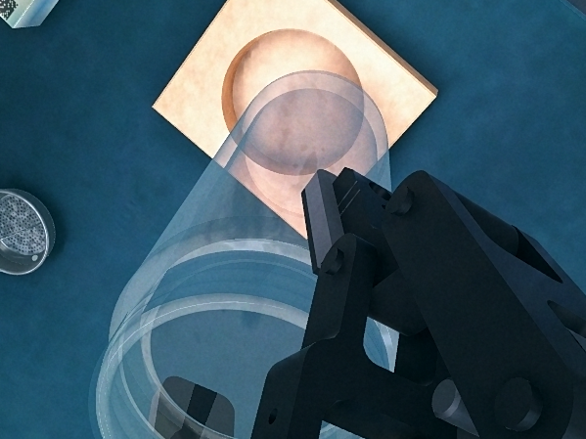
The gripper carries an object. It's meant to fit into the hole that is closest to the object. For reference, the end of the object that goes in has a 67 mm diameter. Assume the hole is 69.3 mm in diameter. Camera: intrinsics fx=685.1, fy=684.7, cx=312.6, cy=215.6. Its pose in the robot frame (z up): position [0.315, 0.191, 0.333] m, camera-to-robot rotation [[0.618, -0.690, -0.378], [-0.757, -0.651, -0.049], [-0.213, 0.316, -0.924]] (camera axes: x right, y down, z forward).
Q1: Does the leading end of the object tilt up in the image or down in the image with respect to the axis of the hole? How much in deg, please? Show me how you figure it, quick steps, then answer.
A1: Leading end at (313,142)
50 mm back along its center line: (303,180)
If it were straight, that would be at (286,170)
The difference has a component of 9.7 px down in the image
At about 2.49 px/mm, that's 9.7 / 2.49 = 3.9 mm
Its rear end leans asin(3.9 / 50) = 4° that way, so its leading end points up in the image
Final answer: Up, 4°

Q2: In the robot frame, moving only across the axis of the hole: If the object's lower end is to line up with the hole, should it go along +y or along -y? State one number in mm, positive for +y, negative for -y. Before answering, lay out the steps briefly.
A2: Move right ≈ -14.0 mm, along [0.63, -0.77, 0.00]
Move down in the image ≈ -14.3 mm, along [-0.77, -0.63, 0.00]
y: -14.0 × -0.77 + -14.3 × -0.63 = 19.8 mm
Final answer: 19.8

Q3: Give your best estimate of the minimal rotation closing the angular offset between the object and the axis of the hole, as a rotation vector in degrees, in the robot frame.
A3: [-9, -1, 0]

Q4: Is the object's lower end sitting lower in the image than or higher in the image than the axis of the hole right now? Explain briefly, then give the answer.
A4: Leading end at (313,142), hole at (291,104)
Gap along the axis ≈ 15.0 mm
Pushed straight in, it lands at (320,135)
Its miss has a component of 29.9 px down in the image
Scale that way ≈ 2.1 px/mm
Offset = 29.9 / 2.1 = 14.2 mm
Final answer: Lower

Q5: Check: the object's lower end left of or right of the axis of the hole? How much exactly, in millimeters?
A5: Right, 14.0 mm

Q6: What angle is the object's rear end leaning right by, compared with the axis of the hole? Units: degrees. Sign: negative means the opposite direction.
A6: 8

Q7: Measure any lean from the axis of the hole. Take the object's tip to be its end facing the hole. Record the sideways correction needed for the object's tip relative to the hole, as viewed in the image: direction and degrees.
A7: Right, 8°

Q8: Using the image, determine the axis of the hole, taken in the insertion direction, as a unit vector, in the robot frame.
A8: [0.00, 0.00, -1.00]

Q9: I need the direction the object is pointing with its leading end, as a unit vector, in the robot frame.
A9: [-0.02, 0.15, -0.99]
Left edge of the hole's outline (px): (221,102)
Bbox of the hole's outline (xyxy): [221, 28, 364, 175]
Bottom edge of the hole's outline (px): (292,175)
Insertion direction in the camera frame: [0.21, -0.32, 0.92]
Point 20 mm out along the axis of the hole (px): (280,112)
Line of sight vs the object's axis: 18°
